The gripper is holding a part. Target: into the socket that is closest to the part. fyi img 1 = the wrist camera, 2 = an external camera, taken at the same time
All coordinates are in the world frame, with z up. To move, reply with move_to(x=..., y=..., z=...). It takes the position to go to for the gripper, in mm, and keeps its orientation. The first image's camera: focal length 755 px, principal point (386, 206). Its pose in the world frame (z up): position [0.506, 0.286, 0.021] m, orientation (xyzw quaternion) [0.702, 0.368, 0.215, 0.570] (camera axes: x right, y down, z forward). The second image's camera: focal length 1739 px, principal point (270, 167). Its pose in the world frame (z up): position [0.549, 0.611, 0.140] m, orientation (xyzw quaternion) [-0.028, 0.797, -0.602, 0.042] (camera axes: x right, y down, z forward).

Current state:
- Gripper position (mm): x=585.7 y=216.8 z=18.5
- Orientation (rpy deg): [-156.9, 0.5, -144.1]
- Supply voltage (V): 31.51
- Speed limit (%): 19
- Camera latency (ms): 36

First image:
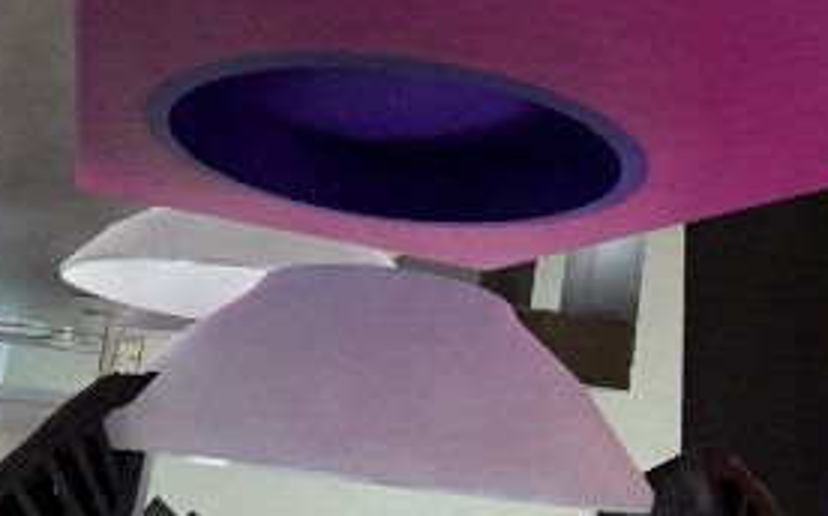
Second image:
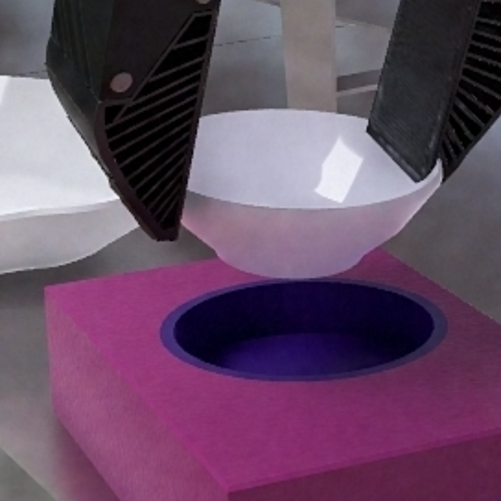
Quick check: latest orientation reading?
[-156.9, 0.5, -144.1]
